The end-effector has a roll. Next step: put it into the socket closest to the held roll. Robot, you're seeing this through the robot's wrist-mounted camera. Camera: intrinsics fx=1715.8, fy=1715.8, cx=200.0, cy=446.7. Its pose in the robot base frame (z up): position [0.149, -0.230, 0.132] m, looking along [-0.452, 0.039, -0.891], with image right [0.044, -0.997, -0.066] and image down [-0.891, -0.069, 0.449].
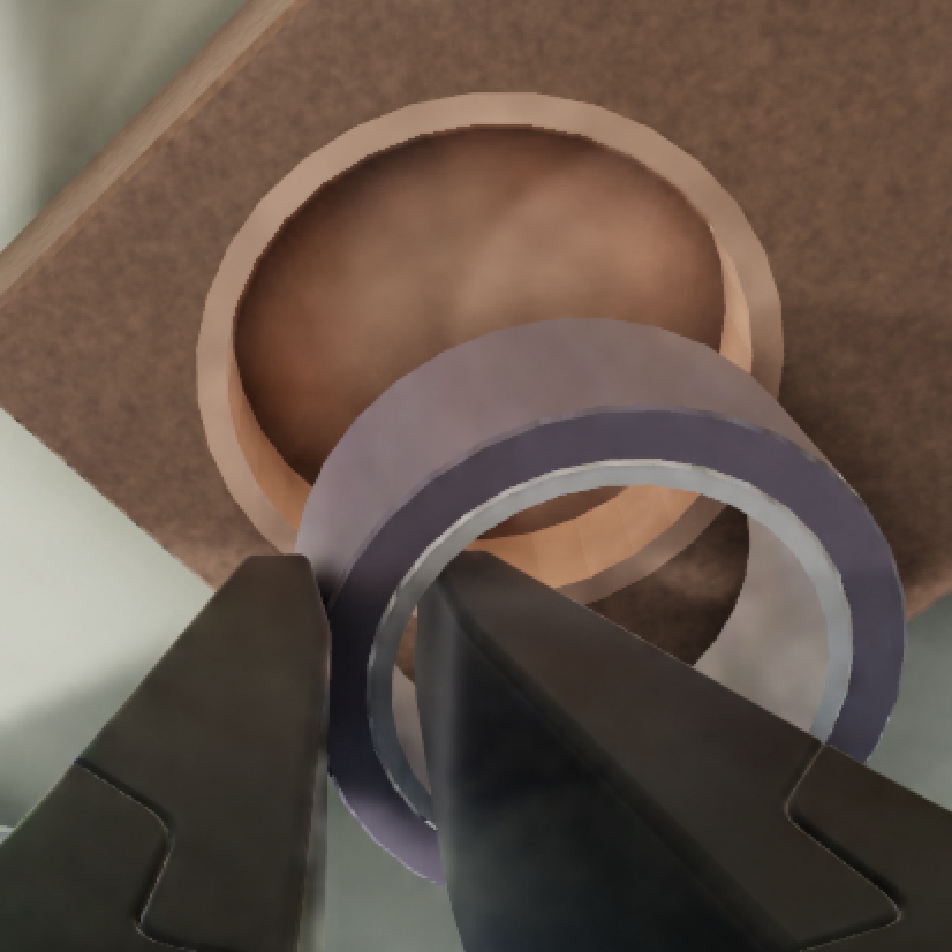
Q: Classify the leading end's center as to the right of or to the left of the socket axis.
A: right
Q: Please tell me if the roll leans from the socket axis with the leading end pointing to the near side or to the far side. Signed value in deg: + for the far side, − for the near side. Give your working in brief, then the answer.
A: If it were straight, the roll would be seen about 31° from end-on
It's seen about 31° from end-on
Its back end leans 31 - 31 = 0°
=> 0
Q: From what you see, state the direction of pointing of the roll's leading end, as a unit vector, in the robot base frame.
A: [-0.05, 0.09, -0.99]
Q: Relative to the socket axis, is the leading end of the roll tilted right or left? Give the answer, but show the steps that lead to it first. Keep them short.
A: Leading end at [556, 565]
10 mm back along its center line: [590, 639]
If it were straight, that would be at [575, 644]
The difference has a component of 16.0 px right
At about 15.96 px/mm, that's 16.0 / 15.96 = 1.0 mm
Its back end leans asin(1.0 / 10) = 6° that way, so its leading end points left
=> left
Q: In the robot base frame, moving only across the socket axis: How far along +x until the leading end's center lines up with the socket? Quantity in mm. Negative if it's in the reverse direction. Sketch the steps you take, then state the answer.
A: Move right ≈ -2.1 mm, along [0.31, -0.95, 0.00]
Move to the far side ≈ -10.8 mm, along [-0.95, -0.31, 0.00]
x: -2.1 × 0.31 + -10.8 × -0.95 = 9.6 mm
=> 9.6
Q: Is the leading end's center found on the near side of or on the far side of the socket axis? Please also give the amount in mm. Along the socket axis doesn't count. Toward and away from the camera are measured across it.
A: far side, 10.8 mm
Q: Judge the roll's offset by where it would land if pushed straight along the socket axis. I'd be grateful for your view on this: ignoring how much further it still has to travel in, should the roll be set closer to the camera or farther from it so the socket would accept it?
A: closer
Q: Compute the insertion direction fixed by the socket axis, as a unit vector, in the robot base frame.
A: [0.00, 0.00, -1.00]
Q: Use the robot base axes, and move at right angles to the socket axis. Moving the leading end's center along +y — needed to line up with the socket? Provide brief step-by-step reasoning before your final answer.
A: Move right ≈ -2.1 mm, along [0.31, -0.95, 0.00]
Move to the far side ≈ -10.8 mm, along [-0.95, -0.31, 0.00]
y: -2.1 × -0.95 + -10.8 × -0.31 = 5.3 mm
=> yes
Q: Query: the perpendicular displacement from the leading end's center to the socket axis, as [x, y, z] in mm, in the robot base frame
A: [9.6, 5.3, 0.0]
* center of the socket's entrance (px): [485, 377]
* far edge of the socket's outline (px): [533, 594]
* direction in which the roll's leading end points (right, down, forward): [-0.03, -0.41, 0.91]
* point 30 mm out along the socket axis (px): [529, 599]
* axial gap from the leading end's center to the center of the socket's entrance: 9.3 mm
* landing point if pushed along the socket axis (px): [541, 500]
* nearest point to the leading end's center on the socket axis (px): [496, 435]
